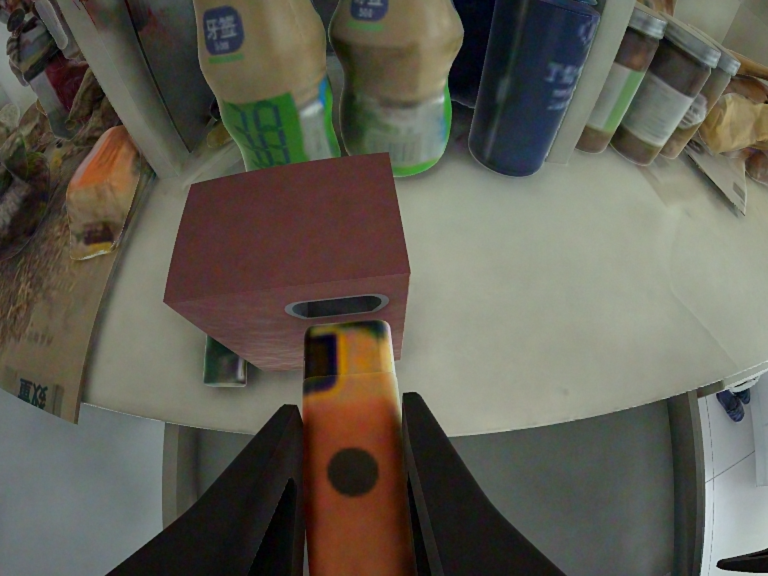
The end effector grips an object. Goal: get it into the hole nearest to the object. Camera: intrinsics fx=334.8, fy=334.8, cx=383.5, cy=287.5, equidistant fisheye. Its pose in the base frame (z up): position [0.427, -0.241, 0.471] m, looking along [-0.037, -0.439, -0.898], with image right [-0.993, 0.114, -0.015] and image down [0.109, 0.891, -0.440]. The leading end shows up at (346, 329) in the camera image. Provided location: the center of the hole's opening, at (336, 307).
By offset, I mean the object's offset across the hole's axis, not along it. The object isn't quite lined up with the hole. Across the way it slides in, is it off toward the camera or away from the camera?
away
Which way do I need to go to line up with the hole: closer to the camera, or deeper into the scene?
Closer to the camera.
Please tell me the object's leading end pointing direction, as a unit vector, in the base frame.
[-0.02, -0.99, -0.16]
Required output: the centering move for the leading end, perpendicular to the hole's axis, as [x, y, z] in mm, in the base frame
[2.0, 0.0, 2.6]
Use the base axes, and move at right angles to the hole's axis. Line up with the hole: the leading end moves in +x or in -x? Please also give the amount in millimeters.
+x, 2.0 mm
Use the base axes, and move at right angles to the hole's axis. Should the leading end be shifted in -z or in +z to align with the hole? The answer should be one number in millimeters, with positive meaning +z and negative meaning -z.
2.6
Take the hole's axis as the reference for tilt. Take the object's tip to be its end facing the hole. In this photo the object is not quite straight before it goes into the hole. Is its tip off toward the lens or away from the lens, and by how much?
Away from the lens, 9°
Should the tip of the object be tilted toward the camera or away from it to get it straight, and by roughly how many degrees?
Toward the camera, 9°
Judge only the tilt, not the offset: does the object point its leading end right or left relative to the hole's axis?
right
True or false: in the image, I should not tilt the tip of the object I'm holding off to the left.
False
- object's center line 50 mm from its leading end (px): (360, 532)
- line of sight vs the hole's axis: 67 degrees
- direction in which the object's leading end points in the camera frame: [-0.09, -0.81, 0.58]
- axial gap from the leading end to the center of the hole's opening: 5.4 mm
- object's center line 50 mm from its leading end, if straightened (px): (367, 525)
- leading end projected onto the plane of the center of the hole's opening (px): (345, 310)
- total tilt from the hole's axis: 9 degrees
